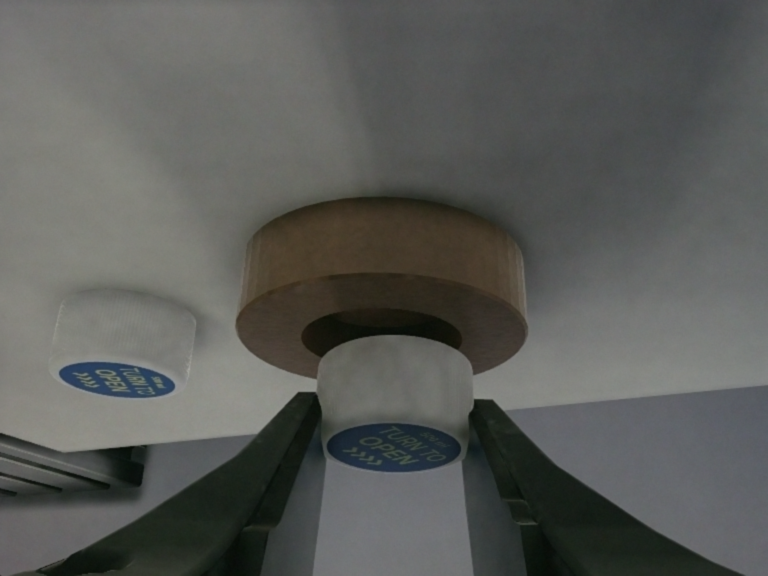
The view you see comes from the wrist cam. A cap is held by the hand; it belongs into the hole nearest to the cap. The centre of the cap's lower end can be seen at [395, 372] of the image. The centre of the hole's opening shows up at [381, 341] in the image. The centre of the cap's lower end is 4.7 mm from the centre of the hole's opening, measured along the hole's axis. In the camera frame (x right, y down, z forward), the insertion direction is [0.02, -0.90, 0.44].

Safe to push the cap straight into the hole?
Not yet. Tilt the cap's tail end 7 degrees further from the camera, pivoting on its leading end. Move the cap 2.7 mm to the left and 4.3 mm nearer to the camera. Then push it straight in.
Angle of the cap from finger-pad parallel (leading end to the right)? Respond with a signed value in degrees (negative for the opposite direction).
1
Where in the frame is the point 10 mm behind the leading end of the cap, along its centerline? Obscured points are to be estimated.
[394, 419]
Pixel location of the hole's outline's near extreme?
[381, 308]
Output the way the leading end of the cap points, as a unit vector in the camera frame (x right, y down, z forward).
[0.02, -0.84, 0.55]
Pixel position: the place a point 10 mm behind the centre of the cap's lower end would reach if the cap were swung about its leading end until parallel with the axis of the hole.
[394, 421]
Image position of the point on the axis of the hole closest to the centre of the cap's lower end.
[381, 364]
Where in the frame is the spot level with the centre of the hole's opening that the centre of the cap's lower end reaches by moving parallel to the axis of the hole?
[395, 349]
